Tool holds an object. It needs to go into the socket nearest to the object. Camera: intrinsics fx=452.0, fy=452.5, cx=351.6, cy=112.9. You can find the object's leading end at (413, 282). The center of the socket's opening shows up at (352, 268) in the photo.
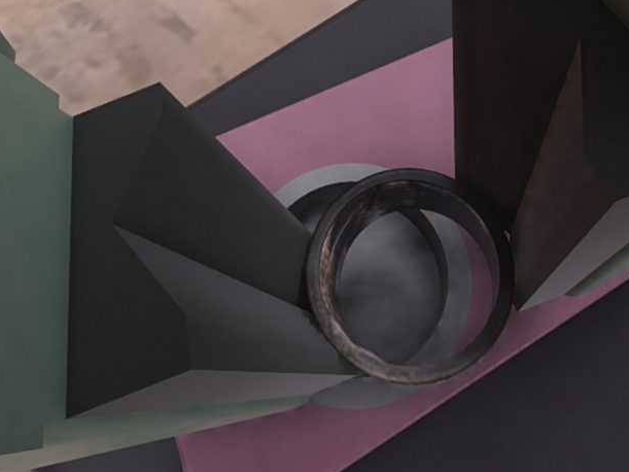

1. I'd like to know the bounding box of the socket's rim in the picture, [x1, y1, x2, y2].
[257, 181, 447, 378]
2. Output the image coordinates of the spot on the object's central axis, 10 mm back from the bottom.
(408, 270)
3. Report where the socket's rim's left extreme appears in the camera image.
(257, 268)
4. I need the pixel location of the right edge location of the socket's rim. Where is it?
(447, 268)
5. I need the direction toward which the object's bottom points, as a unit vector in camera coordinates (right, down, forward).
[0.20, 0.50, 0.85]
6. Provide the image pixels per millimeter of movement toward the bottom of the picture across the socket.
5.8
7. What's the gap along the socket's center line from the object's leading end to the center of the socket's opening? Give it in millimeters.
Hard to tell from nearly end-on: probably 0 to 9 mm. A look from the side would help.
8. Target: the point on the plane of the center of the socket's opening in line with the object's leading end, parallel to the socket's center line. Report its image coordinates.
(411, 287)
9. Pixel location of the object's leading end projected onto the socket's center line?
(352, 262)
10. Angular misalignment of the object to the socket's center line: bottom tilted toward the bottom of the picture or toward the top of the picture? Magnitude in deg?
3 degrees up
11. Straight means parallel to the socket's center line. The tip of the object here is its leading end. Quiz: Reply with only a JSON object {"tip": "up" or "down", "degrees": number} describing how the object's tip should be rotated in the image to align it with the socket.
{"tip": "down", "degrees": 3}
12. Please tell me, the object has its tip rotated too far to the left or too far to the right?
Too far to the right.
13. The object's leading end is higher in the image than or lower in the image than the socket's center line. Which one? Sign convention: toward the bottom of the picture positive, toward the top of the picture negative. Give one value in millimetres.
3.2
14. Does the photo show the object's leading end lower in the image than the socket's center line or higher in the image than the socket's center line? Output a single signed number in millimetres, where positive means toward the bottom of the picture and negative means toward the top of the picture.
3.2
